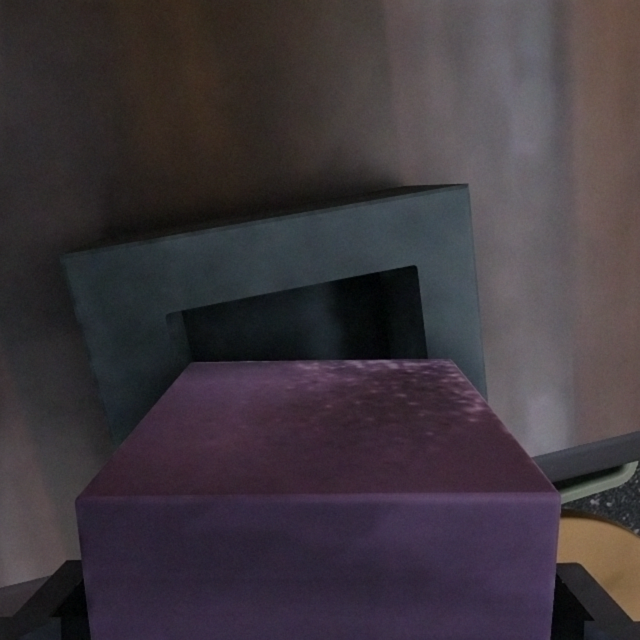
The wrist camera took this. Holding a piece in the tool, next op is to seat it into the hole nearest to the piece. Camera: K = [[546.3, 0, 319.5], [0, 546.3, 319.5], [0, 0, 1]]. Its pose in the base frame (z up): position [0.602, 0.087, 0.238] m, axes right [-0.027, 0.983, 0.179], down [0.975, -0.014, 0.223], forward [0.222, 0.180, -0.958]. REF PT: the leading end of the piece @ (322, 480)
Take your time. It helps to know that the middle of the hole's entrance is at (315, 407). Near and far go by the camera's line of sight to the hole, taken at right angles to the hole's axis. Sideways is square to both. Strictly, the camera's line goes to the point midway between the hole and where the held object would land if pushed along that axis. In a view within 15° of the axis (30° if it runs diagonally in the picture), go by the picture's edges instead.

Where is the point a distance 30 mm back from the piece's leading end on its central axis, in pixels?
(320, 584)
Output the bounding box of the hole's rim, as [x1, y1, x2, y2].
[164, 264, 442, 542]
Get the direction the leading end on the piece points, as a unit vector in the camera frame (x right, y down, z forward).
[0.01, -0.21, 0.98]
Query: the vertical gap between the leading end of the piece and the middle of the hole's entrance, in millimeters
9 mm
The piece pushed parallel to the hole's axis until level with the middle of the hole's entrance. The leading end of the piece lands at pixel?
(314, 460)
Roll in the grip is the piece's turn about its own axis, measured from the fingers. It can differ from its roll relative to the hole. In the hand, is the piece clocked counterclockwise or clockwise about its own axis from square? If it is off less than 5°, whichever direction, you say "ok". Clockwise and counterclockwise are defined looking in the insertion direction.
ok
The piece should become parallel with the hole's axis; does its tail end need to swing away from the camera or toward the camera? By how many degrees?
away, 5°
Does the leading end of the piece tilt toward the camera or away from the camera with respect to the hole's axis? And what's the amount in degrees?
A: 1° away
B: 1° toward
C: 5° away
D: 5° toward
C
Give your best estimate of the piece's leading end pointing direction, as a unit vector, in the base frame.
[0.01, 0.19, -0.98]
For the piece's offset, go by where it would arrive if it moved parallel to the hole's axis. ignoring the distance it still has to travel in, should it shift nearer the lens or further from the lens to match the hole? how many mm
nearer the lens, 11 mm
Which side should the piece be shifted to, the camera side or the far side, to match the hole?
The camera side, 11 mm.
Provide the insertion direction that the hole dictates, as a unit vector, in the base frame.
[0.00, 0.00, -1.00]
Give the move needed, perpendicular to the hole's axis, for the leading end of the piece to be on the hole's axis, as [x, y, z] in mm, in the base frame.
[-12.0, -0.2, 0.0]
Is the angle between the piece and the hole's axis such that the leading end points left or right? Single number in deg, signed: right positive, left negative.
10
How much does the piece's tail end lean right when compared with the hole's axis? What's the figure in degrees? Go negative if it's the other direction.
-10
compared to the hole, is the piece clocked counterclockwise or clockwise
clockwise
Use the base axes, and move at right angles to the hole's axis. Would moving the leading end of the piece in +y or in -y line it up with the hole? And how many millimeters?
0 mm
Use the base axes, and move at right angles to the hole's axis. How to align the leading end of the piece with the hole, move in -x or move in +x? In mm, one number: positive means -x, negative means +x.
12
